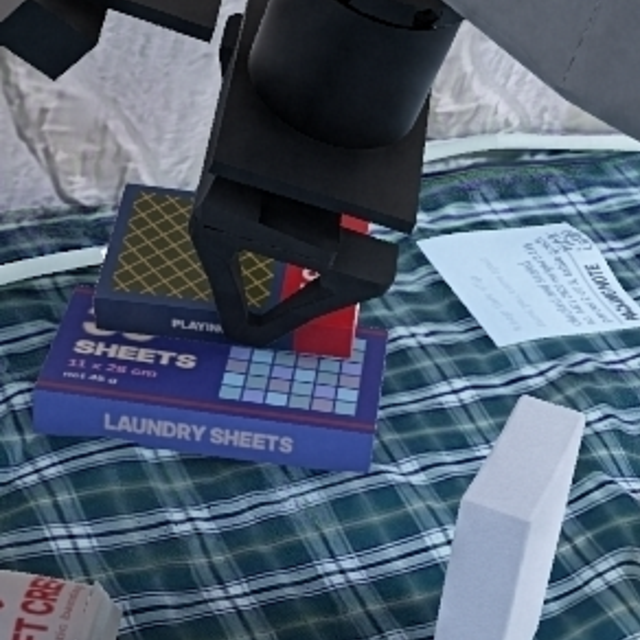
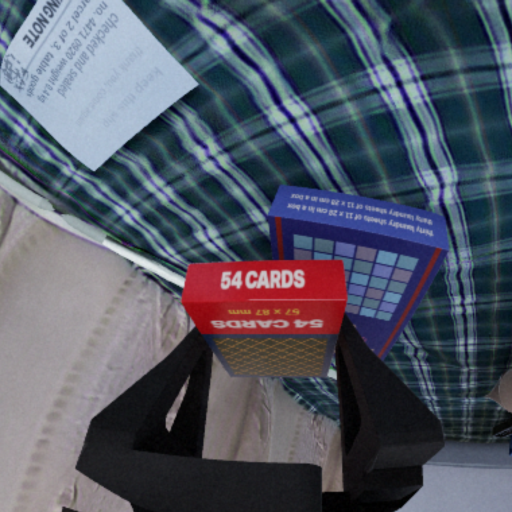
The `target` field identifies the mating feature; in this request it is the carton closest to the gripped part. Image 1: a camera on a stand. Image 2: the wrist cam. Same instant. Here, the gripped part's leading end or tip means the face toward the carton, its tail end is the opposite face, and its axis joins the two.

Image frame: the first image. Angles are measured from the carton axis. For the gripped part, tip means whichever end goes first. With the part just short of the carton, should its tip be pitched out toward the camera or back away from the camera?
Out toward the camera
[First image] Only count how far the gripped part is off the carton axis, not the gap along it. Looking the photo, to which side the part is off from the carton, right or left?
Right
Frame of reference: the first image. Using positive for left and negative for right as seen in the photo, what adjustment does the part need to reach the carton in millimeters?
+3.4 mm
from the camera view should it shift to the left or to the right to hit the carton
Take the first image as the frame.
to the left
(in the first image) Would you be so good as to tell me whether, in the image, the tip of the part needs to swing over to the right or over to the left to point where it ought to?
It needs to swing 3° over to the left.
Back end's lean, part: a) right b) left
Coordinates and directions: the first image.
b
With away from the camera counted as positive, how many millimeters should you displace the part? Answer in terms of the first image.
-32.2 mm
